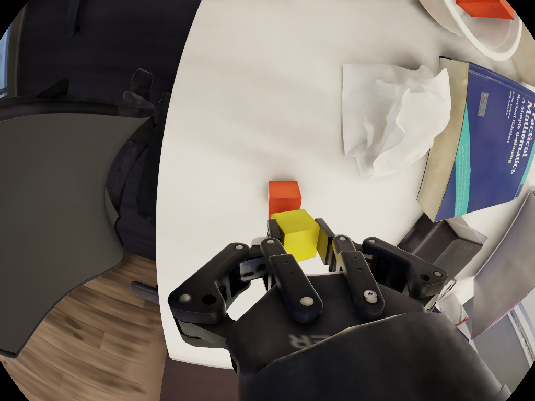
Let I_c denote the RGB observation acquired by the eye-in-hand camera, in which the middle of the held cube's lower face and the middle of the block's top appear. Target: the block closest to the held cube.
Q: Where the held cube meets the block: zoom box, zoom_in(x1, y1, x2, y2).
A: zoom_in(250, 170, 350, 270)
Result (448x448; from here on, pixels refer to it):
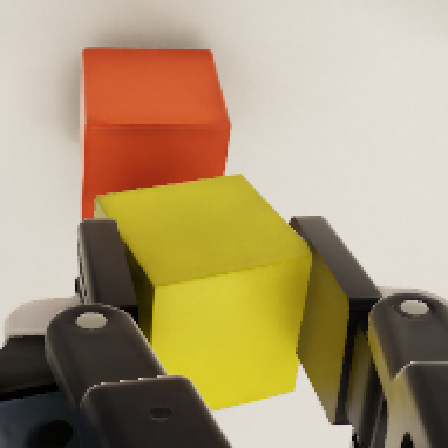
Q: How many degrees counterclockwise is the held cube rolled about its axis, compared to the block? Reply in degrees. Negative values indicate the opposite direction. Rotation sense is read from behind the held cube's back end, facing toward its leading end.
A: 0
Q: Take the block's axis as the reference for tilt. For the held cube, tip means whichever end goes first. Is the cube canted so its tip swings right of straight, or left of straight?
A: Left
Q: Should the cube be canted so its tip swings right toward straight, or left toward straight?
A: Right
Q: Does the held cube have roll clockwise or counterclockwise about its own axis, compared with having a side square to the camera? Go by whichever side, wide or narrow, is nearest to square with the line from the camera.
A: clockwise
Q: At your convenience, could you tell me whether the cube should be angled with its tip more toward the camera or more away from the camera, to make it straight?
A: Toward
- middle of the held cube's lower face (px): (166, 252)
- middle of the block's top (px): (154, 181)
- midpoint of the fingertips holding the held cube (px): (200, 262)
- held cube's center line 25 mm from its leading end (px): (219, 328)
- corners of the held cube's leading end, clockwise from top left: (94, 194), (241, 172), (228, 301), (92, 328)
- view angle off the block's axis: 39 degrees
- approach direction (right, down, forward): [-0.03, -0.59, 0.81]
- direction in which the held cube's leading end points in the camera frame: [-0.29, -0.43, 0.86]
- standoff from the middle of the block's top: 21 mm
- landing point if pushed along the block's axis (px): (155, 182)
